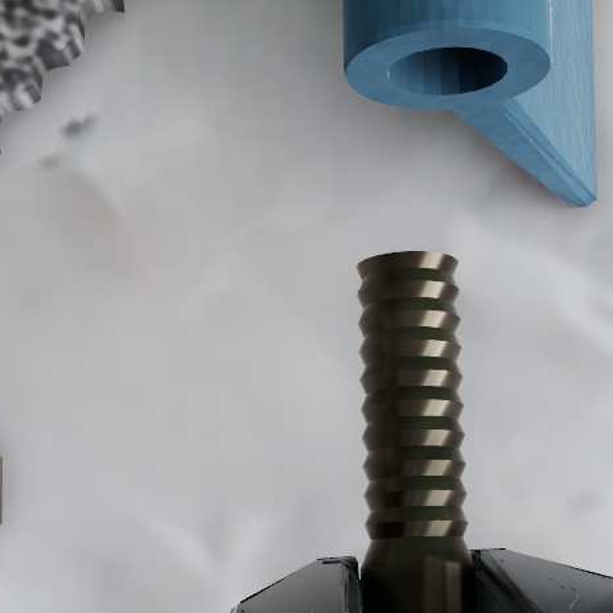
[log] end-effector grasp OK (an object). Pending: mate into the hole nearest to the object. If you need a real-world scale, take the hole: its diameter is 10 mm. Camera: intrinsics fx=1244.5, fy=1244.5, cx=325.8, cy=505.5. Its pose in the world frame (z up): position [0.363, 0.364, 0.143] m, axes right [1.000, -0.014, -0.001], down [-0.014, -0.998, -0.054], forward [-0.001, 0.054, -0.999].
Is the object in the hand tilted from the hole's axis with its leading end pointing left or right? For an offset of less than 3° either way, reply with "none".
none
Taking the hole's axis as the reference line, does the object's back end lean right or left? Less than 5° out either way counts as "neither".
neither
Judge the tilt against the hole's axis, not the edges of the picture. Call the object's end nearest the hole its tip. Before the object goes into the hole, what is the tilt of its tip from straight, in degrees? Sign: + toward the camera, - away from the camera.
-2°
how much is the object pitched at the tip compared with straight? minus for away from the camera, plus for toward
-2°
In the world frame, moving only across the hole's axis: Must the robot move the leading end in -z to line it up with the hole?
Yes
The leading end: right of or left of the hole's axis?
Left
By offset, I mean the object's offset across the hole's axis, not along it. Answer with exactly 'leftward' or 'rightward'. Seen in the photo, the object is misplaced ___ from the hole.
leftward
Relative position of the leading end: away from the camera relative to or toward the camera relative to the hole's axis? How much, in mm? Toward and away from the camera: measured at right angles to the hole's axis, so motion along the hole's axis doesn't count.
3 mm toward
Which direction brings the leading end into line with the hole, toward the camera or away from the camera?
Away
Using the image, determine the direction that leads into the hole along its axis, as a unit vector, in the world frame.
[0.00, 1.00, 0.00]
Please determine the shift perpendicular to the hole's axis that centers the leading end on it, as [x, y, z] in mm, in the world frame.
[3.8, 0.0, -2.3]
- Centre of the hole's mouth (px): (447, 72)
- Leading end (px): (407, 265)
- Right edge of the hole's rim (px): (508, 69)
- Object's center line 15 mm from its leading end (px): (413, 448)
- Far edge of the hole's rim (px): (447, 95)
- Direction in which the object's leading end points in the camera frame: [-0.03, -1.00, 0.08]
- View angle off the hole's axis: 68°
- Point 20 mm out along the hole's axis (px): (452, 307)
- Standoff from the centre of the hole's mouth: 17 mm
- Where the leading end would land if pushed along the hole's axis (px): (403, 61)
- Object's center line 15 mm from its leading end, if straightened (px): (410, 449)
